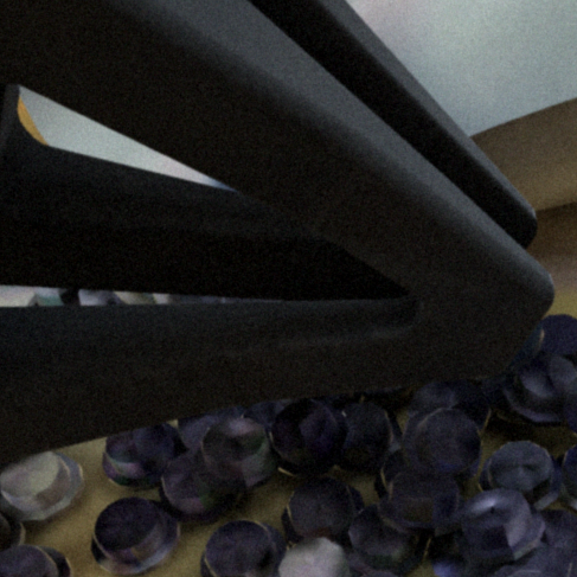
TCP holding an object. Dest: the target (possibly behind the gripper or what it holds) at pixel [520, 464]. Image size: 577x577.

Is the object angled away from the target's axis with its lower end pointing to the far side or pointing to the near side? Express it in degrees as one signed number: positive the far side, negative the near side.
-3.7
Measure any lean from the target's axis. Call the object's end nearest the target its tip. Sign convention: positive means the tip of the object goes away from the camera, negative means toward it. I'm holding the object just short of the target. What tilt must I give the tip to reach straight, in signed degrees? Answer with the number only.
3.7
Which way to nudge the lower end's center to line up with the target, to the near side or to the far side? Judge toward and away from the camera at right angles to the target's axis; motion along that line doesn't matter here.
Near side
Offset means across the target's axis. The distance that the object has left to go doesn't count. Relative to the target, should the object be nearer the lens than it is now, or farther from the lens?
Nearer
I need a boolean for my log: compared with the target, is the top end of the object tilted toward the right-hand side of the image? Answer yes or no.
no
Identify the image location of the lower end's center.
[494, 341]
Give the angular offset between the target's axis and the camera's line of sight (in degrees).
34.0
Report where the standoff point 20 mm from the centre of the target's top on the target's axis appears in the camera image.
[518, 380]
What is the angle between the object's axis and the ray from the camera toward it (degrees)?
46.3
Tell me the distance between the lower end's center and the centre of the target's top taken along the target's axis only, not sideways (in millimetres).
24.4
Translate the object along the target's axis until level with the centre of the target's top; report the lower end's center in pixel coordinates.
[500, 448]
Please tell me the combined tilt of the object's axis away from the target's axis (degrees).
11.4
